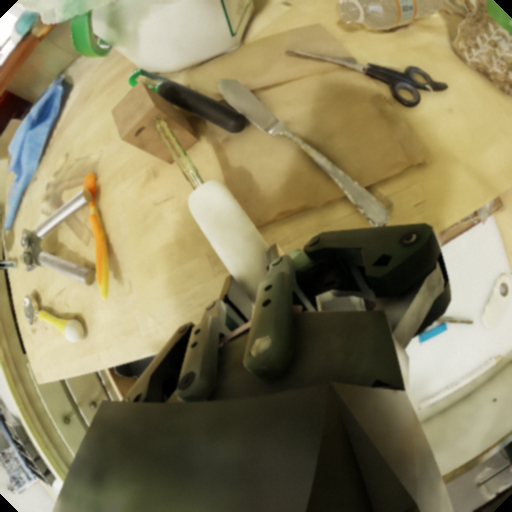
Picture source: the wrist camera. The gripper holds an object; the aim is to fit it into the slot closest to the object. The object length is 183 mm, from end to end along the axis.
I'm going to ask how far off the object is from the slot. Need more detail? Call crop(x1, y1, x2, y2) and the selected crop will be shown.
crop(100, 70, 200, 170)
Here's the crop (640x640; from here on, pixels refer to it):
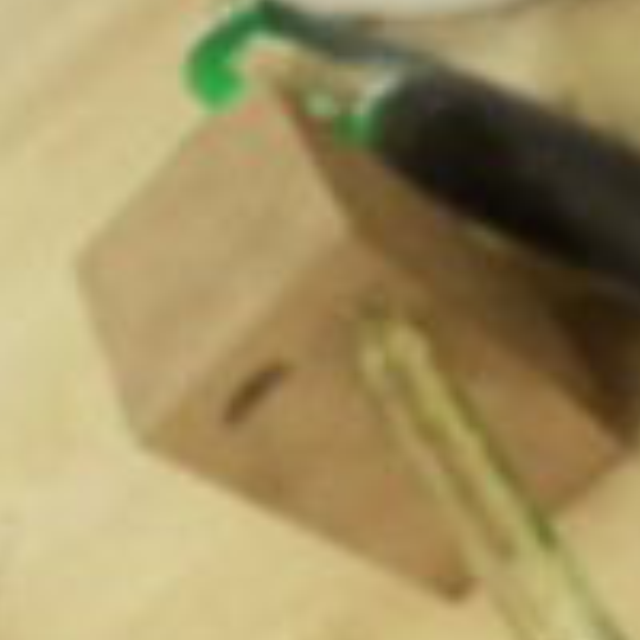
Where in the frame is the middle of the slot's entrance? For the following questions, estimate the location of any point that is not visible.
(252, 391)
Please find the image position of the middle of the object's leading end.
(349, 308)
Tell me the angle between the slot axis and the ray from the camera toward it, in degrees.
42
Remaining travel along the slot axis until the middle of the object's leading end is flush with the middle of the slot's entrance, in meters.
0.004 m
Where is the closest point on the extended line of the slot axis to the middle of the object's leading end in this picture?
(259, 408)
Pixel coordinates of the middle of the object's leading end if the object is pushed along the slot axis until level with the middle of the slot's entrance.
(340, 292)
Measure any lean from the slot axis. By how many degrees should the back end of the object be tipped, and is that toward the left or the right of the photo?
4°, toward the left.
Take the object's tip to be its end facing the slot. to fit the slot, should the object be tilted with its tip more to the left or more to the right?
right
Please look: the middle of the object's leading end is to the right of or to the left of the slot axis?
right
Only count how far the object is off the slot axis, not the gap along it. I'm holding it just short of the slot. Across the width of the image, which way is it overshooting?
To the right.
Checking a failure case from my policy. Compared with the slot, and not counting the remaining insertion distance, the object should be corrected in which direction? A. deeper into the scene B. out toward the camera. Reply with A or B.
A
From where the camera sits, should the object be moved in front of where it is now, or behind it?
behind
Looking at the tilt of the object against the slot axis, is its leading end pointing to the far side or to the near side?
near side
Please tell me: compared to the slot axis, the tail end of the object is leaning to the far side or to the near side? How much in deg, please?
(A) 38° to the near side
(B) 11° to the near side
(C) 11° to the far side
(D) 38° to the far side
C
